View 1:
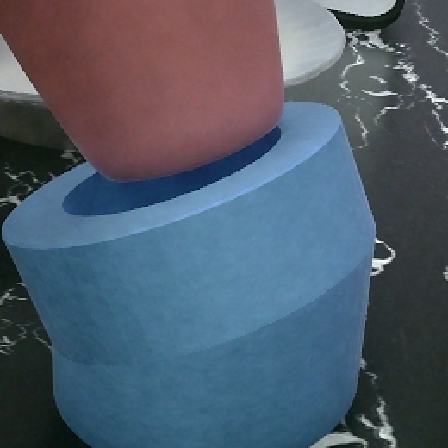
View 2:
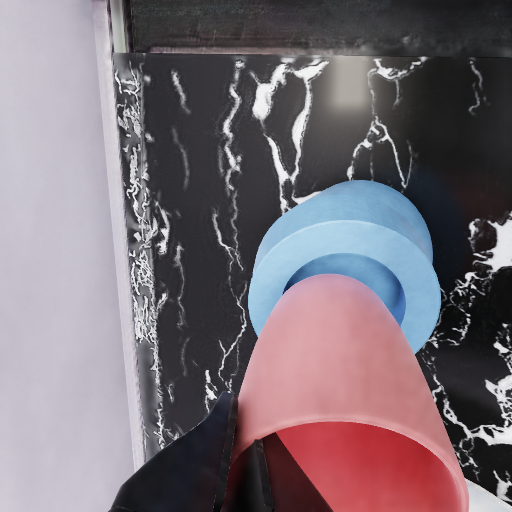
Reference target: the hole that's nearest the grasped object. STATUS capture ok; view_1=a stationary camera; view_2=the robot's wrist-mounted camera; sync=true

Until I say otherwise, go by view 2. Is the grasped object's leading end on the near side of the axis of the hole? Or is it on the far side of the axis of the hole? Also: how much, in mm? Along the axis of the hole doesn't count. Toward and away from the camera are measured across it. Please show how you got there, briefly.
View 2: leading end at x=328, y=316, hole at x=342, y=307
View 1: leading end at x=195, y=146, hole at x=173, y=165
Let g be the gap along the axis, d the offset away from view 2's camera, and s the offset to the right in view 2
s ≈ -7.0 mm
In view 2 it looks 3.8 mm out along the axis: 0.55 g + 0.84 d + 0.02 s = 3.8
In view 1 it looks 2.9 mm out along the axis: 0.97 g + 0.24 d + 0.03 s = 2.9
Solving: g = 2.4 mm, d = 3.1 mm
Answer: 3.1 mm to the far side
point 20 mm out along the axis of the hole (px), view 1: x=146, y=96
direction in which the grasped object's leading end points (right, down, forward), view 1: [0.26, 0.88, 0.38]
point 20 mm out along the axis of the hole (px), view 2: x=344, y=331
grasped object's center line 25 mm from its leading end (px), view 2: x=330, y=347
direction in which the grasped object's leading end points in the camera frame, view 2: [0.10, -0.46, 0.88]
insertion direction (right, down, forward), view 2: [0.10, -0.46, 0.88]
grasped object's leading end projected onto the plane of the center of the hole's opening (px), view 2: x=328, y=313
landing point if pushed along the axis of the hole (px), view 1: x=198, y=154

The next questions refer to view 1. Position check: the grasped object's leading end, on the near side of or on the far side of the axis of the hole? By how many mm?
2.4 mm to the far side

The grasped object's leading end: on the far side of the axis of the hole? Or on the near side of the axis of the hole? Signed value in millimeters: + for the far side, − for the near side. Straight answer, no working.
2.4
